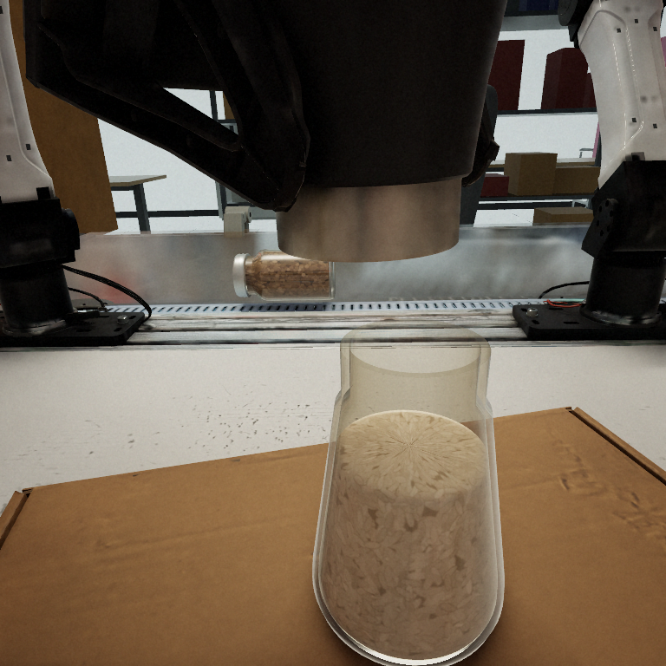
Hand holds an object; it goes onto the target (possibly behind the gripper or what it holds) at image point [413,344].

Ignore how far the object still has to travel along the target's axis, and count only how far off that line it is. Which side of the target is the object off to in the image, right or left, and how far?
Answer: Left, 12.8 mm

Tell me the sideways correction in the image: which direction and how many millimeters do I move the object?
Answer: Right, 12.8 mm

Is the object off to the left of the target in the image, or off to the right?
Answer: It's off to the left.

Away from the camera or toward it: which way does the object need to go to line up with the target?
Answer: toward
